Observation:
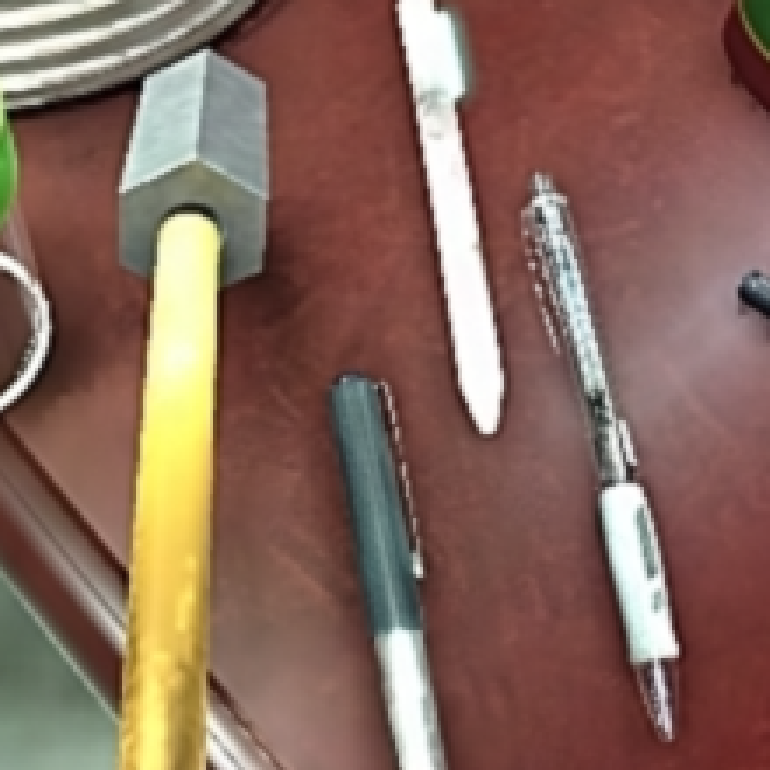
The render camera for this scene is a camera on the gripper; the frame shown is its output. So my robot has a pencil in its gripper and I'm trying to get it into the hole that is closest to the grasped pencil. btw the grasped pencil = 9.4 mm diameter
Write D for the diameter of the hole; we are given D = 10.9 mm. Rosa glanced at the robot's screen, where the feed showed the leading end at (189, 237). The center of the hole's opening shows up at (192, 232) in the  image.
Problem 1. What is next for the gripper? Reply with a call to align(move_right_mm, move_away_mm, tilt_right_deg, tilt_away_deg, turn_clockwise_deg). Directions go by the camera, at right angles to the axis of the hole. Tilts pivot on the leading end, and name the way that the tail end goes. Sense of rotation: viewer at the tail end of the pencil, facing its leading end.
align(0.4, 0.4, -1, -8, 0)
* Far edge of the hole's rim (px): (189, 260)
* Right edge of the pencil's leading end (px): (219, 239)
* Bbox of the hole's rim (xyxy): [158, 202, 226, 260]
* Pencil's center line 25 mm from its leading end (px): (183, 341)
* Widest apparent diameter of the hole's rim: 68 px
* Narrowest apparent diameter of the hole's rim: 58 px
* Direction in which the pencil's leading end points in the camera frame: [-0.01, -0.81, 0.58]
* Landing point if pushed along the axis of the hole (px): (190, 229)
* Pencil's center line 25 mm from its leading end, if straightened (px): (181, 322)
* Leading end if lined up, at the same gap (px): (191, 239)
